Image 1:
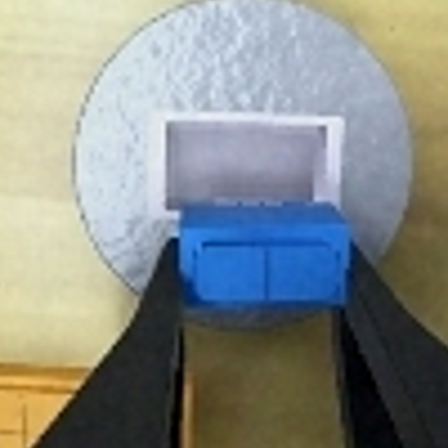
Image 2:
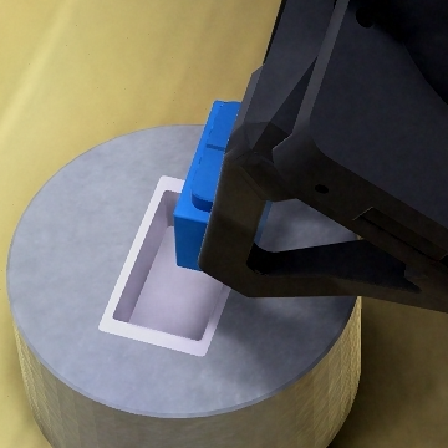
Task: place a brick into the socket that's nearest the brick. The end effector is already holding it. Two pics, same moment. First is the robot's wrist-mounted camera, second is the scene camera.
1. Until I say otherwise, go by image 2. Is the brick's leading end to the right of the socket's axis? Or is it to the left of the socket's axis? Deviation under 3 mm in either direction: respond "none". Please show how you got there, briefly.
Leading end at (230, 215), socket at (182, 264)
Gap along the axis ≈ 21.3 mm
Pushed straight in, it lands at (234, 270)
Its miss has a component of 51.4 px to the right
Scale that way ≈ 4.49 px/mm
Offset = 51.4 / 4.49 = 11.4 mm
=> right
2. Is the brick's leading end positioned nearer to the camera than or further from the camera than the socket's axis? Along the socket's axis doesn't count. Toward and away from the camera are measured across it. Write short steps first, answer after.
Leading end at (230, 215), socket at (182, 264)
Gap along the axis ≈ 21.3 mm
Pushed straight in, it lands at (234, 270)
Its miss has a component of 10.7 px nearer to the camera
Scale that way ≈ 3.71 px/mm
Offset = 10.7 / 3.71 = 2.9 mm
=> nearer
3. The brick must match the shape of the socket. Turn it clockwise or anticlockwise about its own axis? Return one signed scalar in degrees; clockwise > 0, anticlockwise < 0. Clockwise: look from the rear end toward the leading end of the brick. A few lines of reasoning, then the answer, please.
Across its leading end, its midline runs from (196, 207) to (265, 223)
Matched to the socket, that would run from (196, 206) to (265, 224)
So it's rolled about 2° anticlockwise
=> 2
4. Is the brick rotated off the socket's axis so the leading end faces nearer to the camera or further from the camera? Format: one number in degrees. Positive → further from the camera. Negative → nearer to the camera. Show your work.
If it were straight, the brick would be seen about 35° from end-on
It's seen about 35° from end-on
Its rear end leans 35 - 35 = 0°
=> 0
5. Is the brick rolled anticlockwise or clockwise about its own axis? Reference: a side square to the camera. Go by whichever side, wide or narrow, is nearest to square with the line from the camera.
clockwise
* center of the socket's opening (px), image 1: (245, 167)
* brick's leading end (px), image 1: (257, 240)
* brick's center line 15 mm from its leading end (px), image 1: (263, 260)
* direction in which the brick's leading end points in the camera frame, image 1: [-0.12, -0.17, 0.98]
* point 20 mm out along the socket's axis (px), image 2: (177, 212)
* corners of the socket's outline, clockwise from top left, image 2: (164, 189), (251, 210), (200, 341), (111, 318)
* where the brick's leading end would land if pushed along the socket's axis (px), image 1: (250, 217)
